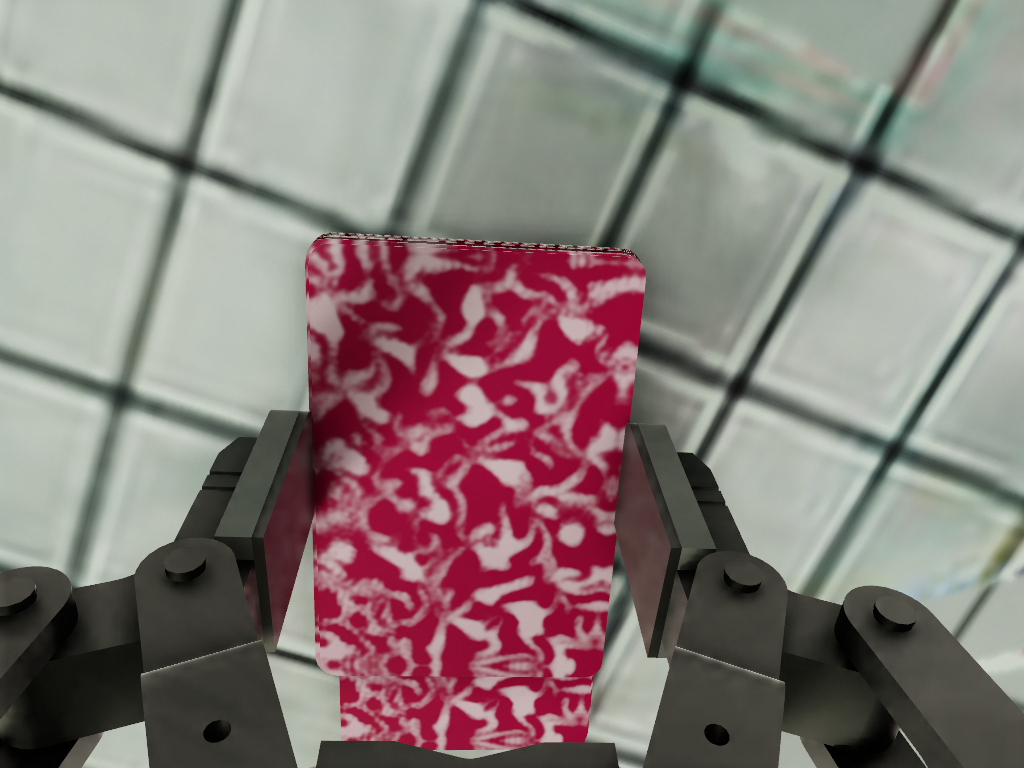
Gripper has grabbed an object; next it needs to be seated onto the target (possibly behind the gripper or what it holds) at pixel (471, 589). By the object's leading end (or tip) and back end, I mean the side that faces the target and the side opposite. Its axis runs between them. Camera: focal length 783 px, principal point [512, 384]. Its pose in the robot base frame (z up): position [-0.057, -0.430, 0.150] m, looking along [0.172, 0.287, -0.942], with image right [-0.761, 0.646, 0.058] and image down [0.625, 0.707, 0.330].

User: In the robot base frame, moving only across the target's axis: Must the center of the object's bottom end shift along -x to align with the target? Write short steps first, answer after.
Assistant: Move right ≈ 0.3 mm, along [-0.76, 0.65, 0.00]
Move farther from the camera ≈ 33.0 mm, along [0.65, 0.76, 0.00]
x: 0.3 × -0.76 + 33.0 × 0.65 = 21.2 mm
So: no

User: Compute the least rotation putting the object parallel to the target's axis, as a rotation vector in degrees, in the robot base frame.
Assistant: [0, 0, 0]

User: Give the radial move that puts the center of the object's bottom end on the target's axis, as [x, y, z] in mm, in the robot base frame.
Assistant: [21.3, 25.3, 0.0]

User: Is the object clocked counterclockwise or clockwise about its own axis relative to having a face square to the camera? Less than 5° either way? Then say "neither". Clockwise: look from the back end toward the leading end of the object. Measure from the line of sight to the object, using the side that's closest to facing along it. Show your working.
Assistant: Across its leading end, its midline runs from [315, 465] to [616, 475]
Square to the camera, that would run from [316, 472] to [616, 468]
So it's rolled about 3° clockwise
So: neither

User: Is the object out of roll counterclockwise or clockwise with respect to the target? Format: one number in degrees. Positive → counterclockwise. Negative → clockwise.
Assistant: -1

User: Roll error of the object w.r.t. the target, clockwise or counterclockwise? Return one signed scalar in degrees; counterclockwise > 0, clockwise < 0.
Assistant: -1

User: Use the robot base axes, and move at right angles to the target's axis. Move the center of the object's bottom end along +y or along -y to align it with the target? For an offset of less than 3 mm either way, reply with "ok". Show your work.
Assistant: Move right ≈ 0.3 mm, along [-0.76, 0.65, 0.00]
Move farther from the camera ≈ 33.0 mm, along [0.65, 0.76, 0.00]
y: 0.3 × 0.65 + 33.0 × 0.76 = 25.3 mm
So: +y

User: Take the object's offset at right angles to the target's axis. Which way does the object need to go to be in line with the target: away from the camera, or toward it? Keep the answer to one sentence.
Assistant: It needs to go away from the camera.

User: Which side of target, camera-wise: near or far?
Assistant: Near.

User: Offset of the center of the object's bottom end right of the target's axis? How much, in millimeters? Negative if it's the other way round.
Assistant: -0.3
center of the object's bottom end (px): [468, 470]
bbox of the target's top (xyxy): [329, 393, 623, 751]
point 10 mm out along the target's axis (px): [471, 617]
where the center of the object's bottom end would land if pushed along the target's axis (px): [467, 449]
